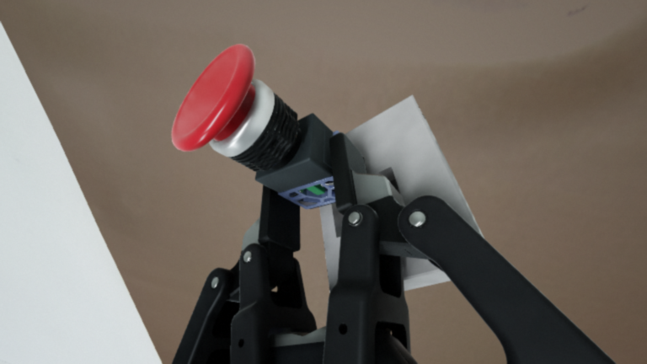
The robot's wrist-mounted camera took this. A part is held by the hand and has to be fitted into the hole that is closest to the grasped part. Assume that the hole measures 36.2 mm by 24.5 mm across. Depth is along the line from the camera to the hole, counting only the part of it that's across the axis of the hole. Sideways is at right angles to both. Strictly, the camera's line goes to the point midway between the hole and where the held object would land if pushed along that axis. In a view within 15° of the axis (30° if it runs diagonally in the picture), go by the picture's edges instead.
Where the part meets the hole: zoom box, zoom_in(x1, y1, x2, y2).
zoom_in(180, 0, 540, 360)
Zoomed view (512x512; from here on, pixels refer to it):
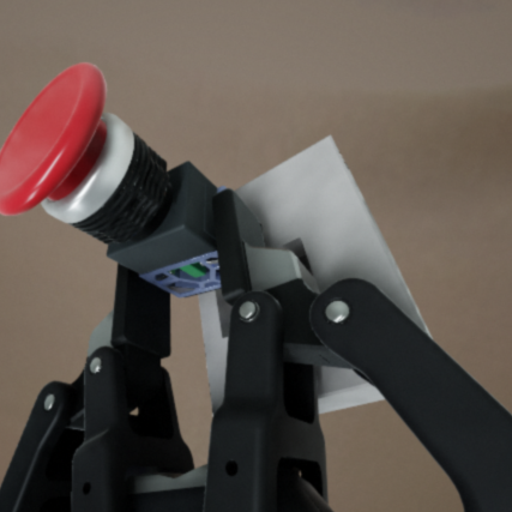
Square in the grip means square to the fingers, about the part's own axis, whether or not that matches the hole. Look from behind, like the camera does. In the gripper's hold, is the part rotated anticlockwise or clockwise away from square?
It's rotated clockwise by 9 degrees.
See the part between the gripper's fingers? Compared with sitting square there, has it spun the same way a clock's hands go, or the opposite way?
It has spun the same way as a clock's hands, by 9°.
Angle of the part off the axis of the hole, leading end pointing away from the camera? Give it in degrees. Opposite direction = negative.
0
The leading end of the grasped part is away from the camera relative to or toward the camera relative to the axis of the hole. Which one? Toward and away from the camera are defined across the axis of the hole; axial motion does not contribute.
away
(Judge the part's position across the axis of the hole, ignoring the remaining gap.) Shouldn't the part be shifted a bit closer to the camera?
Yes
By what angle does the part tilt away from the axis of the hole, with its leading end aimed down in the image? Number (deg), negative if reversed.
0
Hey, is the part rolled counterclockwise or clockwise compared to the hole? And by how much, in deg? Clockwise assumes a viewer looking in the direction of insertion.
clockwise, 10°
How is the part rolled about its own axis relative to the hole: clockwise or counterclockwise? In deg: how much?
clockwise, 10°
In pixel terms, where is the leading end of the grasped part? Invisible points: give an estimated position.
[222, 262]
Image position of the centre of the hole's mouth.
[261, 288]
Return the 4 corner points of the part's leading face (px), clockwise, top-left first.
[187, 250], [262, 224], [265, 278], [184, 298]
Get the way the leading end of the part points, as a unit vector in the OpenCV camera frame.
[0.59, 0.39, 0.71]
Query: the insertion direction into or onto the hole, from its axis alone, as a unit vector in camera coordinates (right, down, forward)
[0.59, 0.39, 0.71]
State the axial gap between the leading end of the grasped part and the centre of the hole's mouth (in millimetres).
1 mm
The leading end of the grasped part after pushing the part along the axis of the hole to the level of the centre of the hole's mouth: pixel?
[224, 264]
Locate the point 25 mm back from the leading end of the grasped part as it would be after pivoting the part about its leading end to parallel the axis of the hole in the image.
[180, 233]
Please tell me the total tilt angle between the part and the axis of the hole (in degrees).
0°
